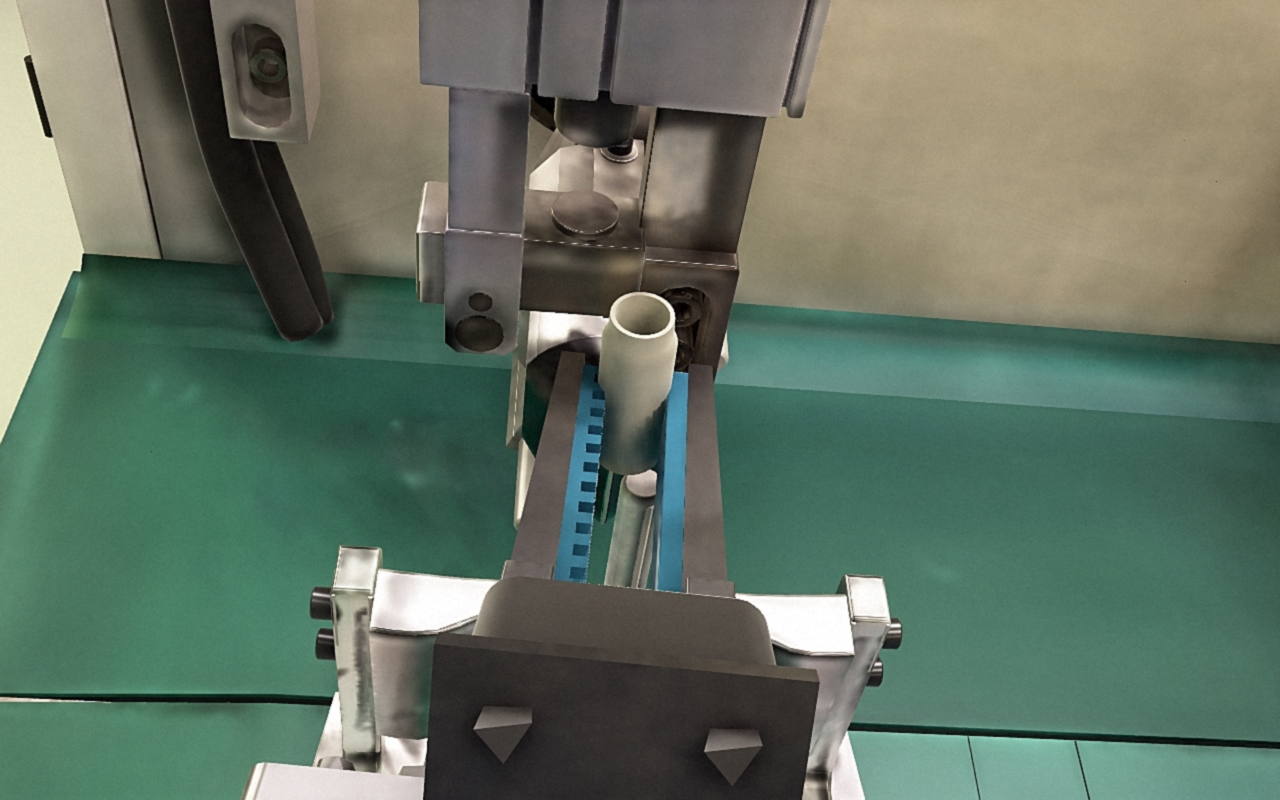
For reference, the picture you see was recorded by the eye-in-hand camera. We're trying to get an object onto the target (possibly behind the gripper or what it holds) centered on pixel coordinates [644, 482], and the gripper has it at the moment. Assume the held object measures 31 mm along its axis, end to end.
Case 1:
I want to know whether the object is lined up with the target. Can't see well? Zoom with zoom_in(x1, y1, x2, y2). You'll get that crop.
zoom_in(530, 310, 750, 530)
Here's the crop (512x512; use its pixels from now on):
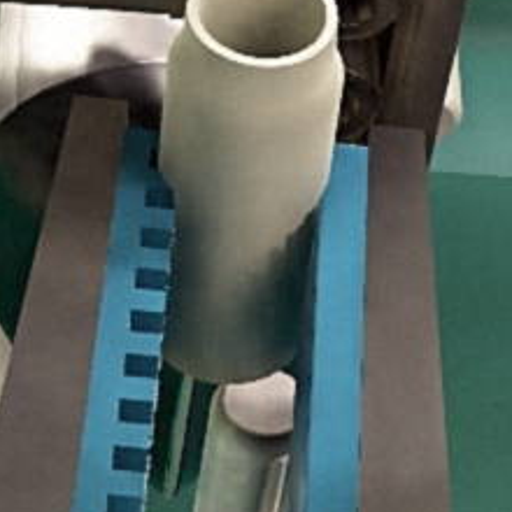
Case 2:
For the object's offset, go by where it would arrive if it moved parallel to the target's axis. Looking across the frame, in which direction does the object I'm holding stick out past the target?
To the left.
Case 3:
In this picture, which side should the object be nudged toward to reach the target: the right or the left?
It should be nudged toward the right.
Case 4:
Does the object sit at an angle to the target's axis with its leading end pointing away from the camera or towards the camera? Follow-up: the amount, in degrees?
2° away
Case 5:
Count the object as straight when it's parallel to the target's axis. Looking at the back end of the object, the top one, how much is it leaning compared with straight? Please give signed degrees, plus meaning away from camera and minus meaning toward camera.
-2°
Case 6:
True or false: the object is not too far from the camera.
False
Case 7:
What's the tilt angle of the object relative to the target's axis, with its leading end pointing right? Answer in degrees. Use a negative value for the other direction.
2
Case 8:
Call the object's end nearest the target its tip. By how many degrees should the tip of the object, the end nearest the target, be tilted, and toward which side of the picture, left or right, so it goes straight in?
2° to the left
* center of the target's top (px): (265, 400)
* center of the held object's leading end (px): (224, 325)
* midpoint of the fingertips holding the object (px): (237, 222)
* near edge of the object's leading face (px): (213, 388)
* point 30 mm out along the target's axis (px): (322, 99)
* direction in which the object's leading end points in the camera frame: [-0.08, 0.65, 0.75]
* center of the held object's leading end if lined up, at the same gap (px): (275, 349)
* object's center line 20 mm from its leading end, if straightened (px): (258, 123)
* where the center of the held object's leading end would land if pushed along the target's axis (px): (216, 376)
